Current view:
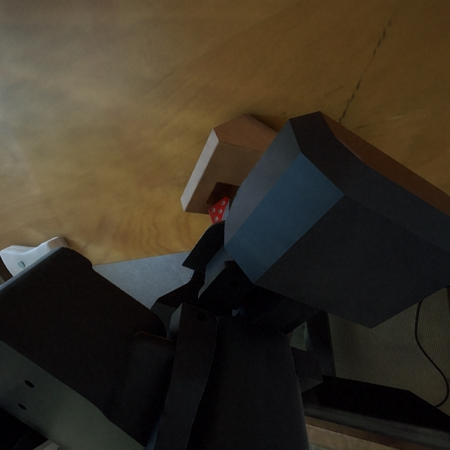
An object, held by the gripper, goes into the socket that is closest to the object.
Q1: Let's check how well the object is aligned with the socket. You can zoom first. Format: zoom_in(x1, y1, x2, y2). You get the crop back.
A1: zoom_in(190, 140, 290, 240)
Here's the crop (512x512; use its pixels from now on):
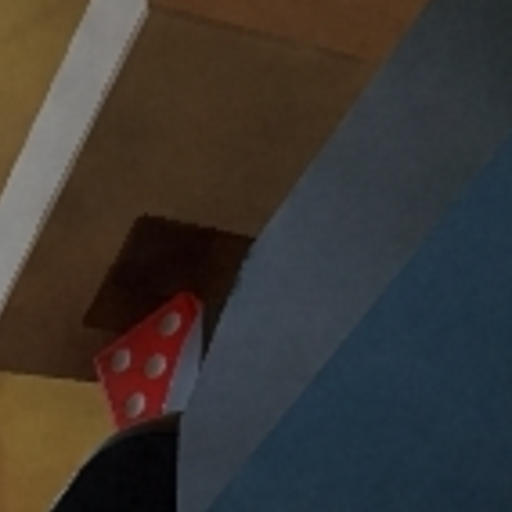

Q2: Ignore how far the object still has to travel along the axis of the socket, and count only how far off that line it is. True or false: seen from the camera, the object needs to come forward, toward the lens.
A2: True

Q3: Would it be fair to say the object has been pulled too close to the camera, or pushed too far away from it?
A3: pushed

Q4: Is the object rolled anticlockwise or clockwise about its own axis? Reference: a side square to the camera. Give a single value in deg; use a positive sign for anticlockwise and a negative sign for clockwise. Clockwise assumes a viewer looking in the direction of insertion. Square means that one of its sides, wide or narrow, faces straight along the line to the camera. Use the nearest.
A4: 26

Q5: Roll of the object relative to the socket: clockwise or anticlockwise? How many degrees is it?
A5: Clockwise, 26°

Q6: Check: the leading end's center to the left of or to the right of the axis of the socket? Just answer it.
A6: Left

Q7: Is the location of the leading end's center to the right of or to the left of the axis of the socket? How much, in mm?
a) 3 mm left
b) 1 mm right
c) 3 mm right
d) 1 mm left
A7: a

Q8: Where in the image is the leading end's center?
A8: x=171, y=349

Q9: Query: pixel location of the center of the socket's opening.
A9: x=171, y=283

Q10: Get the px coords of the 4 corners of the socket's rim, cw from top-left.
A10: x=139, y=213, x=267, y=236, x=200, y=345, x=77, y=329

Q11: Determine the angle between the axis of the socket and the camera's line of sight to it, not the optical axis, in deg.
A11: 47°

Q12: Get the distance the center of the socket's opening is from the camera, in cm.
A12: 18.6 cm

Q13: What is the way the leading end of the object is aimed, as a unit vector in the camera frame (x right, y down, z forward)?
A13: [-0.24, -0.74, 0.63]

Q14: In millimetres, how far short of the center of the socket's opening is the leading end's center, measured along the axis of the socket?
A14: 2 mm

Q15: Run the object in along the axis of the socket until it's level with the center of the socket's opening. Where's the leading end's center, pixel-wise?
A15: x=167, y=338

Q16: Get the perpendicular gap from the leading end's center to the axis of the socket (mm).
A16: 10 mm
